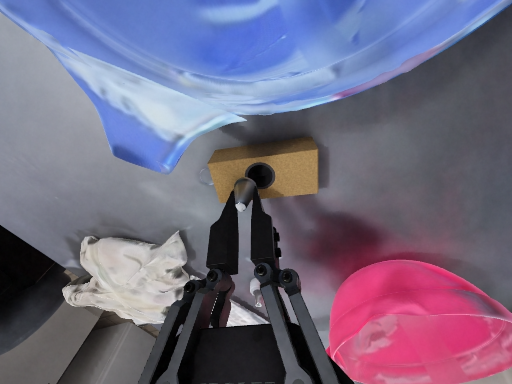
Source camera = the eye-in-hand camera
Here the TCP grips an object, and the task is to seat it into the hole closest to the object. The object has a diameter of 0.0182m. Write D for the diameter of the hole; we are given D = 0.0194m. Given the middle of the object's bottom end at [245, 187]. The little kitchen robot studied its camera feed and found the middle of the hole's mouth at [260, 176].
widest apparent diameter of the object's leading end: 23 px
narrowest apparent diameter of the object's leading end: 20 px
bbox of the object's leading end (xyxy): [234, 177, 256, 197]
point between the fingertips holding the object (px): [244, 188]
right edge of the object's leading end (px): [256, 189]
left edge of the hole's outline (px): [247, 174]
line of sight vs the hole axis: 29°
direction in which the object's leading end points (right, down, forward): [0.07, -0.47, 0.88]
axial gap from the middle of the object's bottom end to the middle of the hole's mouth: 2.4 mm
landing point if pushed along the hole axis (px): [245, 186]

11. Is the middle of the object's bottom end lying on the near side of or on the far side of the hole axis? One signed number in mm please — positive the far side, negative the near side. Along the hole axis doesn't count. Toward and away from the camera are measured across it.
+10.6

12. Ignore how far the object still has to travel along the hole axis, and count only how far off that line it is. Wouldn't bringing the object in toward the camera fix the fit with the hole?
Yes

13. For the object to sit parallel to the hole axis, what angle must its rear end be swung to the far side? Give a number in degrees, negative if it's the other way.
+5
